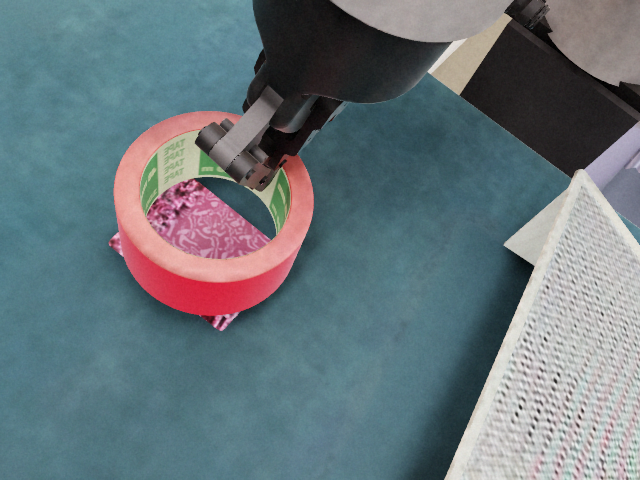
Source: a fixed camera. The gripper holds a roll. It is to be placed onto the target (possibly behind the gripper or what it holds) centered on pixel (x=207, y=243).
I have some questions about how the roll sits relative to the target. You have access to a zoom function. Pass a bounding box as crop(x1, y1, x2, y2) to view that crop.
crop(60, 110, 400, 450)
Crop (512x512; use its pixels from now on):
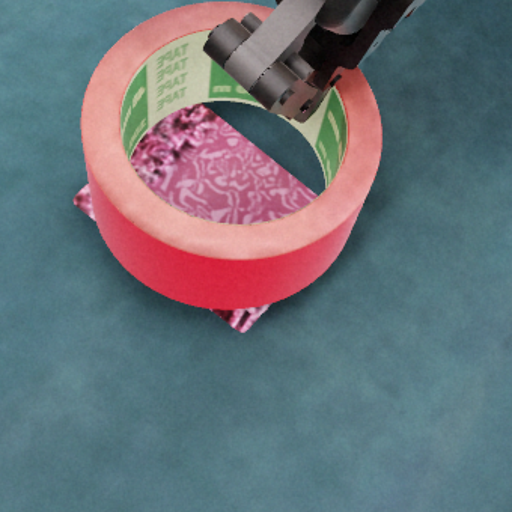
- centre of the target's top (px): (222, 200)
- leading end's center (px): (228, 185)
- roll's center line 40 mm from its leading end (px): (235, 134)
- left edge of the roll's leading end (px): (94, 164)
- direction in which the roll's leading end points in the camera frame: [-0.22, 0.44, 0.87]
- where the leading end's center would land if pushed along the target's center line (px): (224, 206)
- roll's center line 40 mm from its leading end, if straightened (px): (237, 134)
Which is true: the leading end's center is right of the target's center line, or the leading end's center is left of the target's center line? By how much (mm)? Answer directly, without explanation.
right, 1.3 mm
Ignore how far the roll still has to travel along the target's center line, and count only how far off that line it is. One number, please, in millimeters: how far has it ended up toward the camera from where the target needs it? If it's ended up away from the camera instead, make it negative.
+2.5 mm
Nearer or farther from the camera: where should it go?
farther
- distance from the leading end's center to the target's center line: 2.8 mm
